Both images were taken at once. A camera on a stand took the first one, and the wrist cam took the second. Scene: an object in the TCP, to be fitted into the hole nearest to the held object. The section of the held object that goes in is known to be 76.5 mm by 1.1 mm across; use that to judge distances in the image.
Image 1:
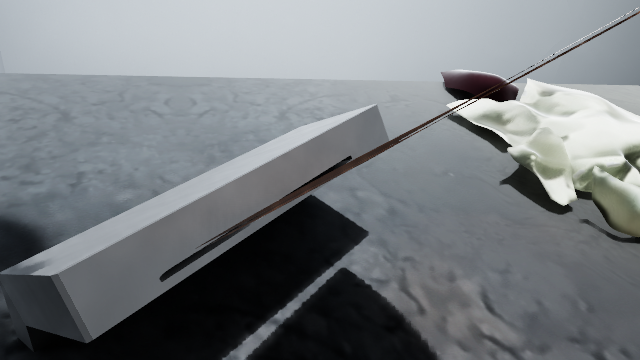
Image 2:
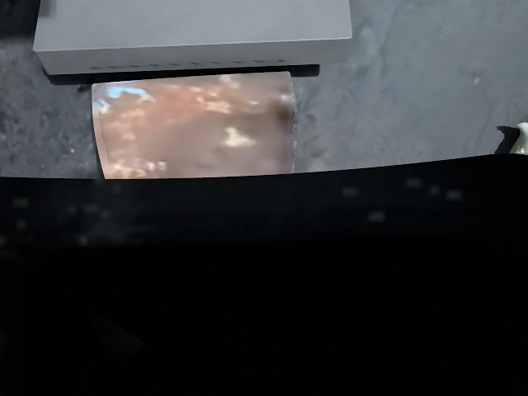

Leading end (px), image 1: (297, 196)
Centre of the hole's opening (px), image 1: (275, 205)
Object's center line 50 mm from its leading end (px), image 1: (453, 110)
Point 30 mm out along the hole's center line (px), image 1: (359, 193)
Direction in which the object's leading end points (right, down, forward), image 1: [-0.67, 0.37, 0.64]
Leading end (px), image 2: (192, 76)
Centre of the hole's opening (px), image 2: (186, 64)
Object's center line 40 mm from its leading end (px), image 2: (196, 153)
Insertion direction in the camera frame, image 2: [-0.02, -0.91, 0.40]
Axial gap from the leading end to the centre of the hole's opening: 6.4 mm
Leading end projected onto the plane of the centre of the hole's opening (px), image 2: (193, 63)
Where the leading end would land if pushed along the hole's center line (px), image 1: (281, 199)

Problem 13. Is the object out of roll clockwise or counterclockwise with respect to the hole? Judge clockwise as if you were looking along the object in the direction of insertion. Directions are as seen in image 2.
Clockwise

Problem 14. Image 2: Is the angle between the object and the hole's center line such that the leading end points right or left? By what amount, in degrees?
Left, 3 degrees

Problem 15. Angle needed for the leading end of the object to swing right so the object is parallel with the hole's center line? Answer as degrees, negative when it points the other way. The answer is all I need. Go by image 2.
3

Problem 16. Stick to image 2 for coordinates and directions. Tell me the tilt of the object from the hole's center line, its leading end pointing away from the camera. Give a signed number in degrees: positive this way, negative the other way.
14

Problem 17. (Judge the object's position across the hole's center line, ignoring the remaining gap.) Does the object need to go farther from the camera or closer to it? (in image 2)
Farther from the camera, by 1.1 mm.

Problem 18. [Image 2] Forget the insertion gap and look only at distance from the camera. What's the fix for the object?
Move it away from the camera.

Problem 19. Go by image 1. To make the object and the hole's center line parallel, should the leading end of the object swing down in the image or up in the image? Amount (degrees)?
Up, 14 degrees

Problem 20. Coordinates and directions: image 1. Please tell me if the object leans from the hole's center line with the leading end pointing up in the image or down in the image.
Down
